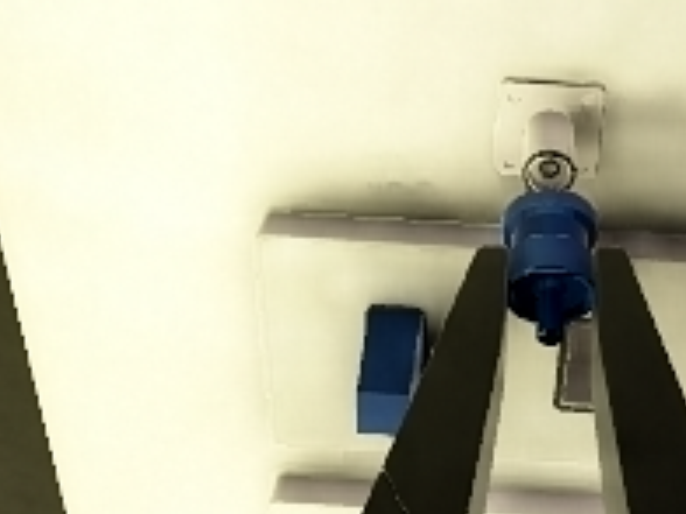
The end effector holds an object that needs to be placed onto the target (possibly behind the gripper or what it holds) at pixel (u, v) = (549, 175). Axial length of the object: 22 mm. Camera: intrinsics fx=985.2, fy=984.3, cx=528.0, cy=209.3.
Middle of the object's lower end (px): [549, 220]
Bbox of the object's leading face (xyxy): [501, 186, 598, 252]
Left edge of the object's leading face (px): [501, 220]
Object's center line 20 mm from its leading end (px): [550, 328]
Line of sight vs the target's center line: 28°
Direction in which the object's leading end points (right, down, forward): [0.01, -0.72, 0.69]
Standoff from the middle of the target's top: 10.1 mm
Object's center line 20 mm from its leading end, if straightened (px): [550, 298]
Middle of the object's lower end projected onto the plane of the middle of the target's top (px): [549, 187]
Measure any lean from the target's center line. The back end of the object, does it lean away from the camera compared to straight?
Yes
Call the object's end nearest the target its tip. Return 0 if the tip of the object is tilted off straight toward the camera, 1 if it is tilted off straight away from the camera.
0
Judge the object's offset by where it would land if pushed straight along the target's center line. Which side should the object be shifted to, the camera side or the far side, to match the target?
The camera side, 2.2 mm.
